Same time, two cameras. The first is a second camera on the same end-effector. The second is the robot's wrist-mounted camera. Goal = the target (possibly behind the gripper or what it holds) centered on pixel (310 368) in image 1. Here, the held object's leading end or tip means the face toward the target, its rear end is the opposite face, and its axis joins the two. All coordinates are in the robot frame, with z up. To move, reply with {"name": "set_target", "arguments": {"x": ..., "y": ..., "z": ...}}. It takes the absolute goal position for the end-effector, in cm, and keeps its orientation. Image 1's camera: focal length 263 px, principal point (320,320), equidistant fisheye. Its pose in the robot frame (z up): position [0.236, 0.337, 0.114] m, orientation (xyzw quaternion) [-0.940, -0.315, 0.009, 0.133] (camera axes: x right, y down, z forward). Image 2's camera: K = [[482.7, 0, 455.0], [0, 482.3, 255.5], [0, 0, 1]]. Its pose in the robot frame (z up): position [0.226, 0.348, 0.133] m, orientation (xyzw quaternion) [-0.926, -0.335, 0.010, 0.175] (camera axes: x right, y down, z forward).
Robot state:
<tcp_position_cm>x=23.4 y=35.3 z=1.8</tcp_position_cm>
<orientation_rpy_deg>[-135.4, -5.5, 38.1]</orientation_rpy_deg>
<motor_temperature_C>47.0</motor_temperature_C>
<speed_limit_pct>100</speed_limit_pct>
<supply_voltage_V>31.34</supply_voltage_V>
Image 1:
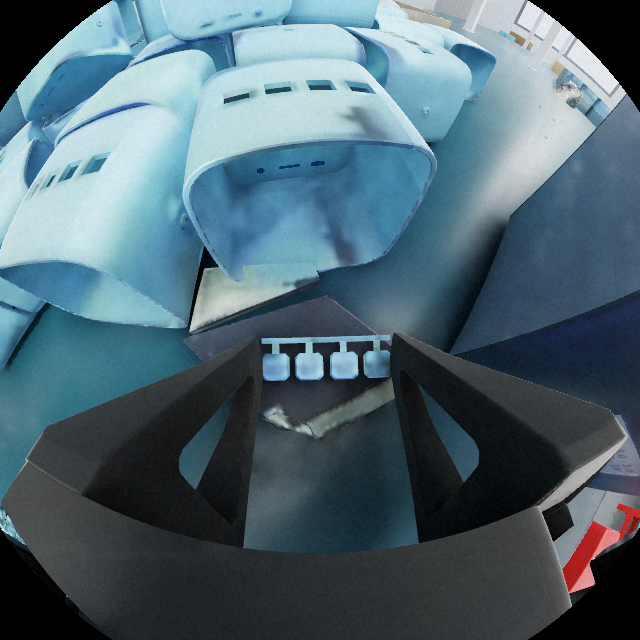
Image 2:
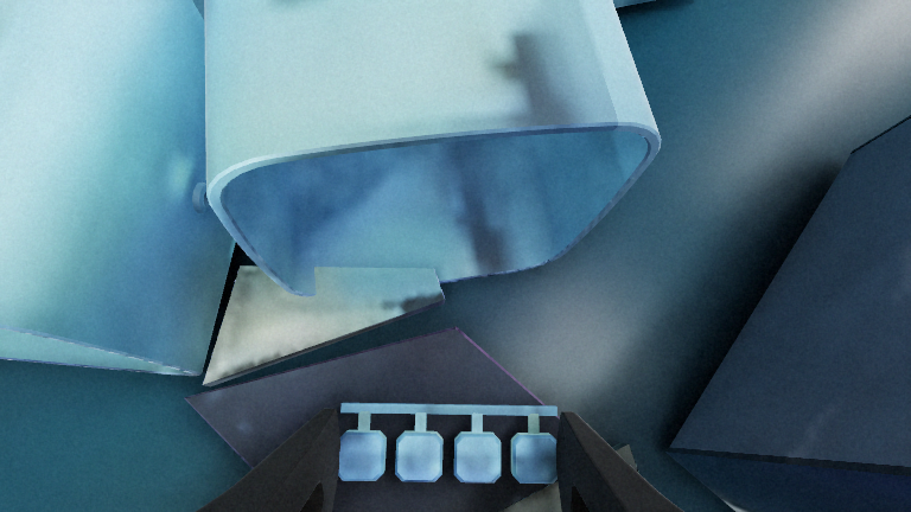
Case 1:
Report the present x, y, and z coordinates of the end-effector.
x=23.4 y=35.3 z=1.8
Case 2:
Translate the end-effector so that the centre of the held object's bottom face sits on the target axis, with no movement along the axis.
{"name": "set_target", "arguments": {"x": 23.1, "y": 34.7, "z": 1.8}}
